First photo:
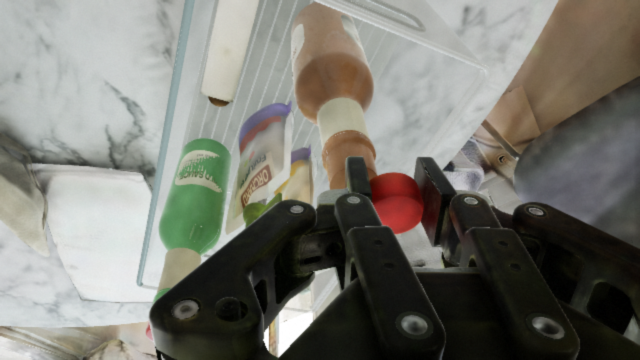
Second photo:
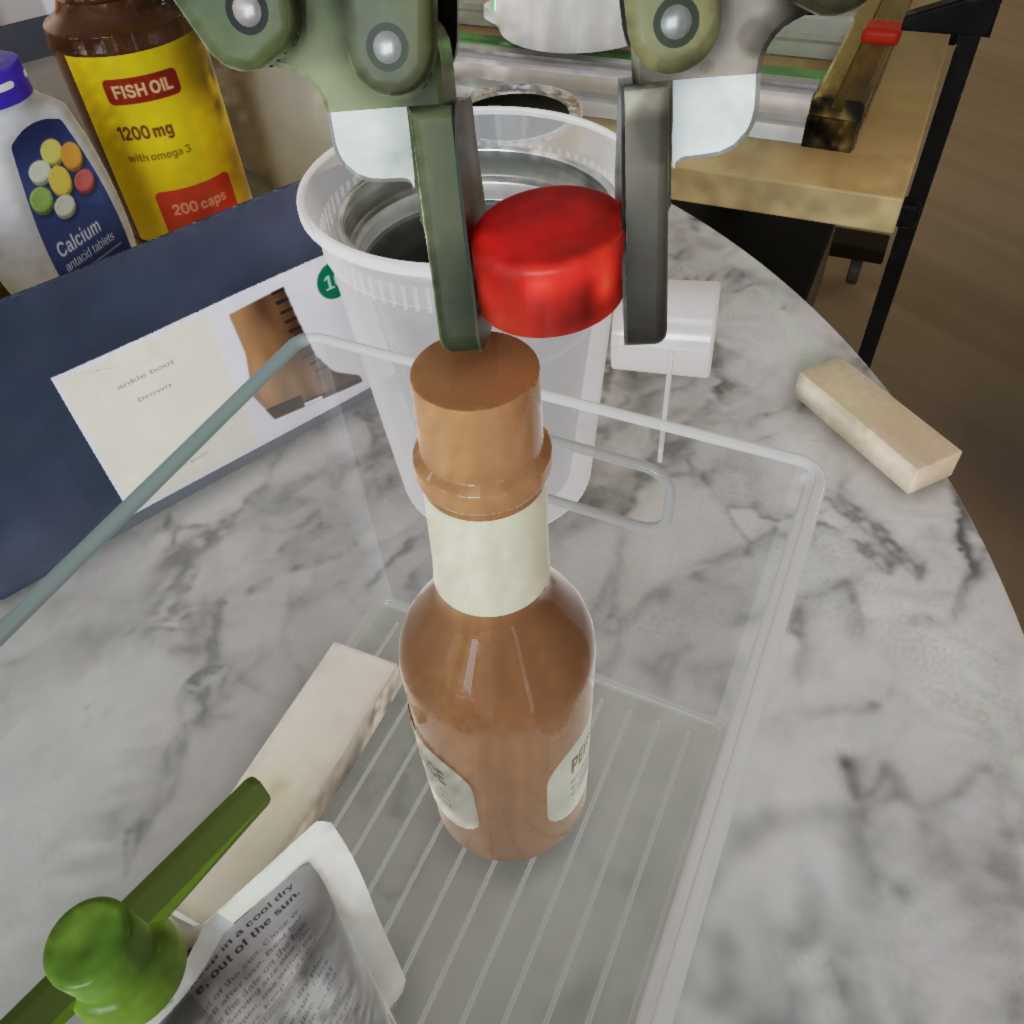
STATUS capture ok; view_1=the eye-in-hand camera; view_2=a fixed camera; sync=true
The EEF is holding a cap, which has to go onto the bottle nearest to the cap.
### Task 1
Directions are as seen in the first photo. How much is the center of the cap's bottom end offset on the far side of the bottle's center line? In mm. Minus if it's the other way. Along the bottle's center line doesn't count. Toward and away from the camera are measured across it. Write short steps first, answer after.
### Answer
The first photo: leading end at (389, 194), bottle at (354, 185)
The second photo: leading end at (551, 291), bottle at (474, 368)
Let g be the gap along the axis, d the offset away from the first photo's camera, and s the offset to the right in the first photo
s ≈ 14.1 mm
In the first photo it looks 6.5 mm out along the axis: 0.69 g + 0.72 d - 0.04 s = 6.5
In the second photo it looks 11.0 mm out along the axis: 0.79 g - 0.6 d + 0.06 s = 11.0
Solving: g = 11.8 mm, d = -1.5 mm
Answer: -1.5
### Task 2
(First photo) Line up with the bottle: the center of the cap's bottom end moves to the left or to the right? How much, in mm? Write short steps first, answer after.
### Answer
Leading end at (389, 194), bottle at (354, 185)
Gap along the axis ≈ 11.7 mm
Pushed straight on, it lands at (384, 175)
Its miss has a component of 31.7 px to the right
Scale that way ≈ 2.24 px/mm
Offset = 31.7 / 2.24 = 14.2 mm
Answer: 14.2 mm left
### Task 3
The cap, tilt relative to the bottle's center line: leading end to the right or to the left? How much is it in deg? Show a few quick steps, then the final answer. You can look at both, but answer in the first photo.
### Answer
Leading end at (389, 194)
10 mm back along its center line: (392, 211)
If it were straight, that would be at (394, 211)
The difference has a component of 1.7 px to the left
At about 2.5 px/mm, that's 1.7 / 2.5 = 0.7 mm
Its tail end leans asin(0.7 / 10) = 4° that way, so its leading end points to the right
Answer: 4° right
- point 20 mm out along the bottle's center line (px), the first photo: (360, 217)
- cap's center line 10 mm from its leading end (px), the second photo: (545, 235)
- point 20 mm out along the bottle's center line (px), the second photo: (462, 263)
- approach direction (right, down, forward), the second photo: [0.05, 0.67, 0.74]
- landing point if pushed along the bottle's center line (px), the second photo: (552, 350)
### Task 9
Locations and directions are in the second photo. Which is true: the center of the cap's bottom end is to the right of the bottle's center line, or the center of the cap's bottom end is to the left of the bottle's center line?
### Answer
right
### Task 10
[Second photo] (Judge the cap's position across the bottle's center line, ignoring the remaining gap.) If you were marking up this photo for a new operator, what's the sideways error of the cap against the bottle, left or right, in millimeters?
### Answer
Right, 13.7 mm
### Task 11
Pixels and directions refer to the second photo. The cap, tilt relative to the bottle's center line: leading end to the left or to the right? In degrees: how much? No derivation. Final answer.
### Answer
4° right
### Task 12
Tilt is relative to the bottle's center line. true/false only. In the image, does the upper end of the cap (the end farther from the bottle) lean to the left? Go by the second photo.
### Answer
true
